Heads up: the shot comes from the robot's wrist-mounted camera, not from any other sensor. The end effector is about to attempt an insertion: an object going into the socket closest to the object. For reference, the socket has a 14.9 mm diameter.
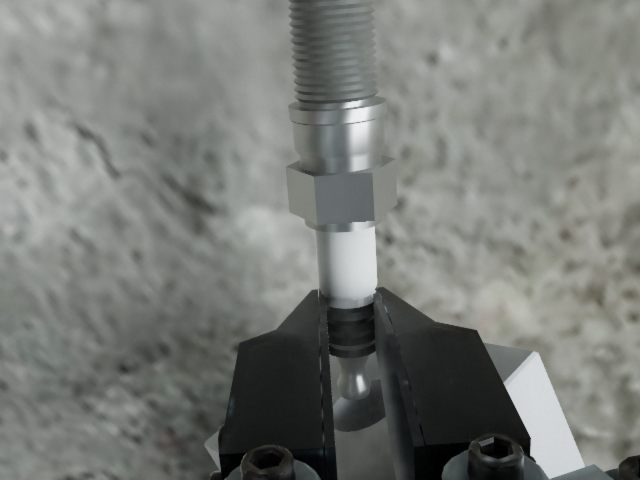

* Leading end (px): (354, 392)
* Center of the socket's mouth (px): (364, 404)
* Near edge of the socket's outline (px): (374, 424)
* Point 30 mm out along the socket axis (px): (295, 271)
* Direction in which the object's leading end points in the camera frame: [0.07, 0.94, 0.33]
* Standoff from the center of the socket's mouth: 4 mm
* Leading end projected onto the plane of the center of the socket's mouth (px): (362, 407)
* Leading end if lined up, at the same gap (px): (356, 389)
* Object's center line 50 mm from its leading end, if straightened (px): (231, 154)
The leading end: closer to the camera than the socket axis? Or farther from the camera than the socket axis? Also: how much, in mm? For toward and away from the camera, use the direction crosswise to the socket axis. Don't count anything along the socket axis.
Closer, 1 mm
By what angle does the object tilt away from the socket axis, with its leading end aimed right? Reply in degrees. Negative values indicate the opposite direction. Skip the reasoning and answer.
-21
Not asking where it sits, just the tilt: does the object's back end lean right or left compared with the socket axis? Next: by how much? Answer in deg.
Right, 21°
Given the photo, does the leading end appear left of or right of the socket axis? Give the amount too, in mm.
Left, 1 mm
